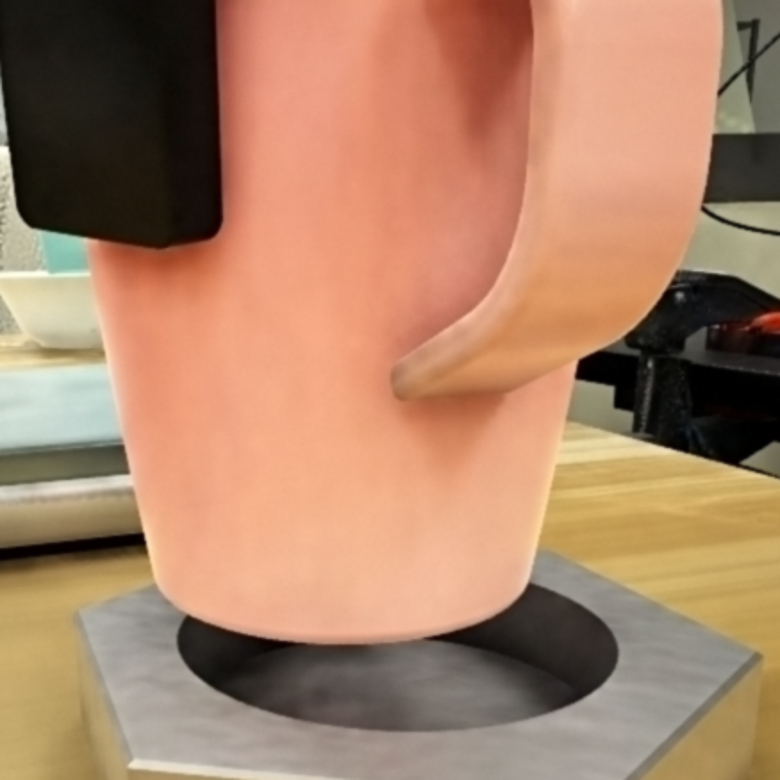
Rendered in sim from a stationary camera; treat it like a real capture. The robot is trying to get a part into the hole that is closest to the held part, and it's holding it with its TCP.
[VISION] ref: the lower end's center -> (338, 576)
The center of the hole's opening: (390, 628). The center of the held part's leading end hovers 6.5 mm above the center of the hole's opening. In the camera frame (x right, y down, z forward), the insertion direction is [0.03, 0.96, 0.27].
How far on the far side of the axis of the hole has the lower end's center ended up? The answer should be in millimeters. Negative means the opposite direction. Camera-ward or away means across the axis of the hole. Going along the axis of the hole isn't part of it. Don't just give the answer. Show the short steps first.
Lower end at (338, 576), hole at (390, 628)
Gap along the axis ≈ 6.5 mm
Pushed straight in, it lands at (338, 623)
Its miss has a component of 4.3 px to the far side
Scale that way ≈ 2.9 px/mm
Offset = 4.3 / 2.9 = 1.5 mm
Final answer: 1.5

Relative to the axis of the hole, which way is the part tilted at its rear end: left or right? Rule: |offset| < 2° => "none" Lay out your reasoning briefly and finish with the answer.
Lower end at (338, 576)
50 mm back along its center line: (337, 167)
If it were straight, that would be at (336, 167)
The difference has a component of 1.1 px right
At about 8.69 px/mm, that's 1.1 / 8.69 = 0.1 mm
Its rear end leans asin(0.1 / 50) = 0° that way
Final answer: none

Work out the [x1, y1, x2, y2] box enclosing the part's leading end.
[157, 525, 527, 650]

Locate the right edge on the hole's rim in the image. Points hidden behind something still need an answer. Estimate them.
(612, 632)

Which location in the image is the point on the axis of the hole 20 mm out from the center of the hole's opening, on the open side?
(392, 477)

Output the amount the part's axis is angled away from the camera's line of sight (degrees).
71
